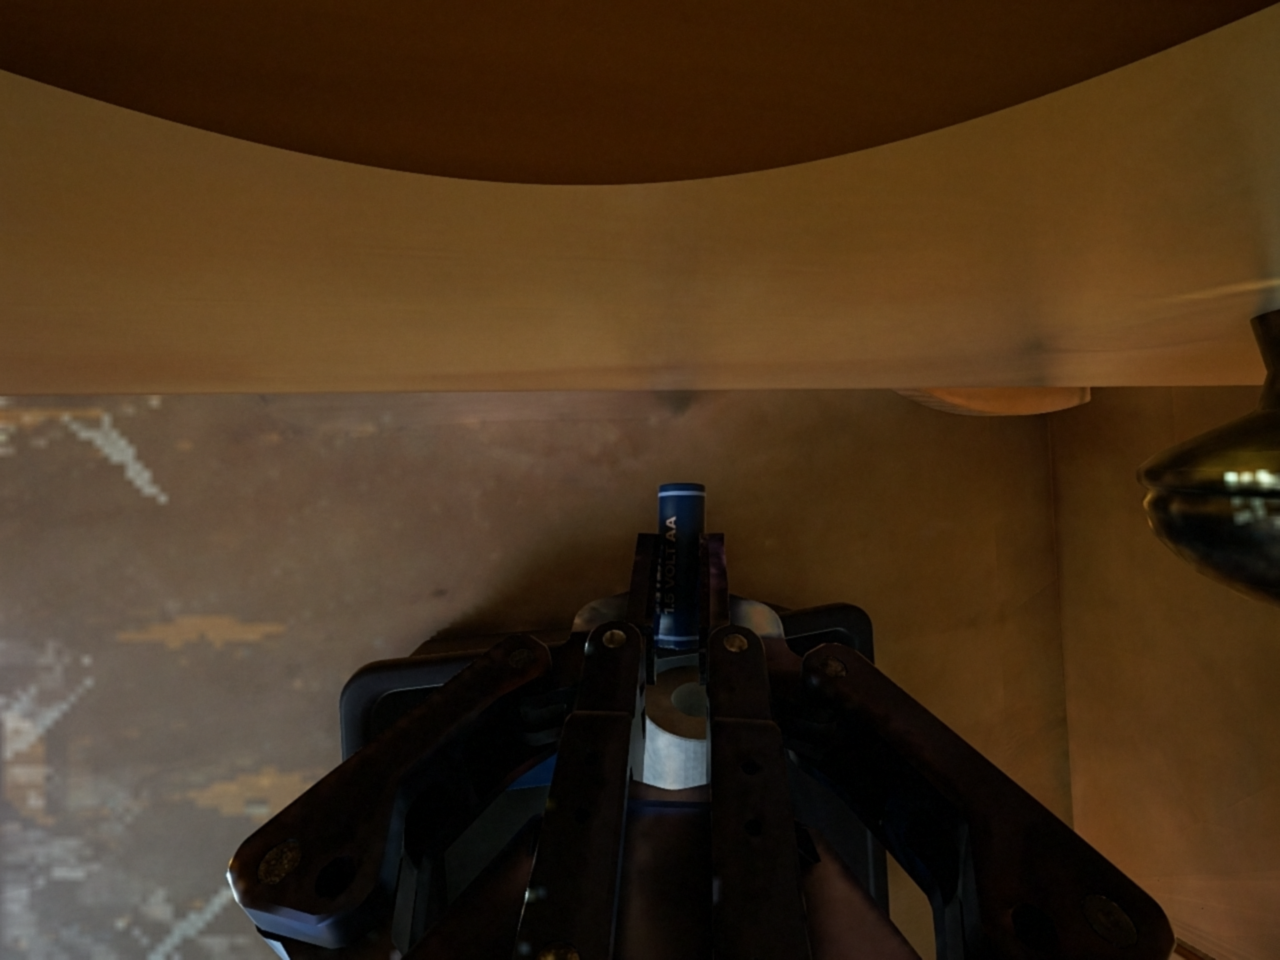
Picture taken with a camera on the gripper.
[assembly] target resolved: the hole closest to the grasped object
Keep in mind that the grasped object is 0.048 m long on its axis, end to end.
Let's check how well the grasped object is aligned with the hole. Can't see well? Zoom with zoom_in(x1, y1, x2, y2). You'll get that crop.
zoom_in(550, 480, 890, 820)
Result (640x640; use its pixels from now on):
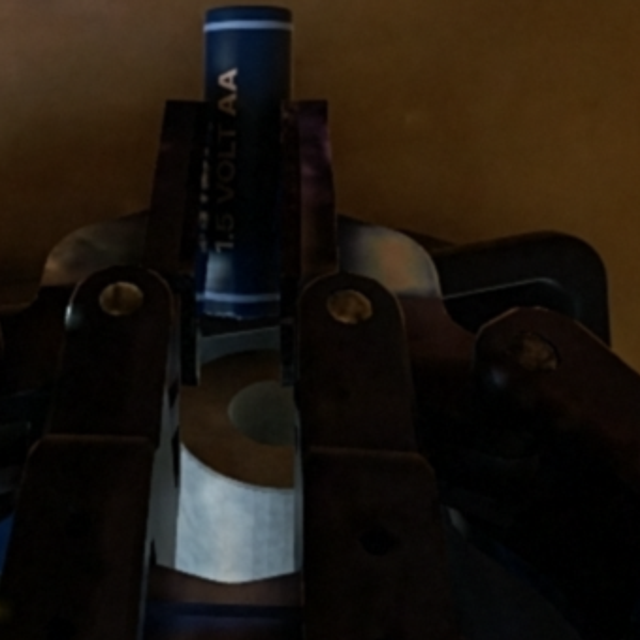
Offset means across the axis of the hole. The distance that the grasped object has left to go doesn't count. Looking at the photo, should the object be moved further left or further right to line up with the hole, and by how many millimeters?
Further right, 5.7 mm
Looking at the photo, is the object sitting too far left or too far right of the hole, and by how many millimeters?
Too far left, 5.7 mm
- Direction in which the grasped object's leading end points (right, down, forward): [-0.02, 1.00, -0.08]
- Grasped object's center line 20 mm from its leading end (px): (243, 186)
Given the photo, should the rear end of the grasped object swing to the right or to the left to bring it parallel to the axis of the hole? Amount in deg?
0.7° right
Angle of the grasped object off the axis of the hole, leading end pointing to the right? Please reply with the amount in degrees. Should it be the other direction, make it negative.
0.7
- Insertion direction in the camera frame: [0.01, 0.96, 0.27]
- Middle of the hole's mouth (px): (276, 412)
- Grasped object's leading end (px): (242, 316)
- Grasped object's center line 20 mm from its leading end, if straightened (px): (244, 199)
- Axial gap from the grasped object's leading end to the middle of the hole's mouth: 17.2 mm
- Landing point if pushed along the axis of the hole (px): (241, 409)
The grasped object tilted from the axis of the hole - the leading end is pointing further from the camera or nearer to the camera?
Nearer
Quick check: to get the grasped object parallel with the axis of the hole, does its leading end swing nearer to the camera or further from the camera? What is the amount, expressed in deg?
20.3° further
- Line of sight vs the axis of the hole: 52.5°
